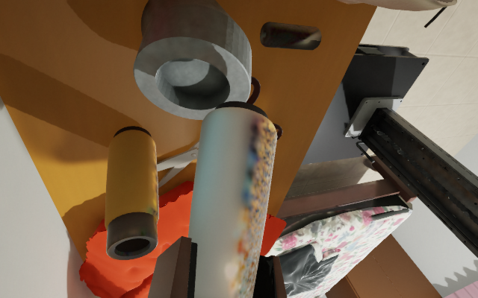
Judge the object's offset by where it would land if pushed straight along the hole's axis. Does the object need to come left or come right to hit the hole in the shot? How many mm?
Left, 30.3 mm
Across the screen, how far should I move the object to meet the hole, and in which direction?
30.3 mm to the left
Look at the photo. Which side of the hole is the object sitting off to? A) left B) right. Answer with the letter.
B
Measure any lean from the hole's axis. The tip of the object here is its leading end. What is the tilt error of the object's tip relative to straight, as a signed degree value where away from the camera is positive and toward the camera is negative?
-5°
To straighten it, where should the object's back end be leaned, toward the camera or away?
It should be leaned toward the camera.
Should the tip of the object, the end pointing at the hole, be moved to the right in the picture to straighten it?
No
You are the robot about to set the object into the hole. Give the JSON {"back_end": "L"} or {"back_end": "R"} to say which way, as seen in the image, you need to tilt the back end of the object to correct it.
{"back_end": "R"}
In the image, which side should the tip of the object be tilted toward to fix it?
Left
